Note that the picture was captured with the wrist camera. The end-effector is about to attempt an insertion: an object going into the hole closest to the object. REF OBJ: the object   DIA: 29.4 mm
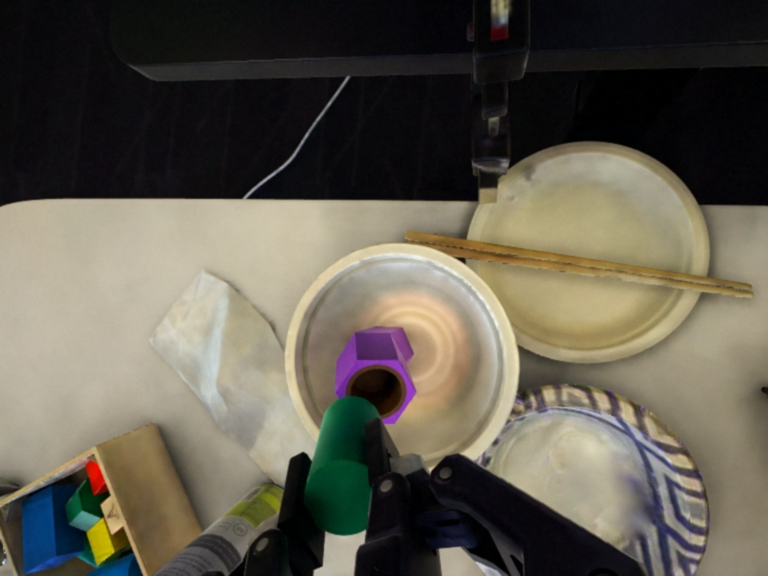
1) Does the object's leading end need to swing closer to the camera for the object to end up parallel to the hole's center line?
yes
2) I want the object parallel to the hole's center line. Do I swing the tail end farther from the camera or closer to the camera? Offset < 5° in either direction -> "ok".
farther
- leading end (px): (351, 423)
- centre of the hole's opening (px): (376, 392)
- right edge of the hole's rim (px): (401, 390)
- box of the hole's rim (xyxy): [350, 368, 401, 416]
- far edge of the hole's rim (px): (378, 415)
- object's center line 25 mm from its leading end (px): (349, 449)
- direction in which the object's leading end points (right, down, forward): [-0.04, -0.12, 0.99]
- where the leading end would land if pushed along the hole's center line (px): (351, 394)
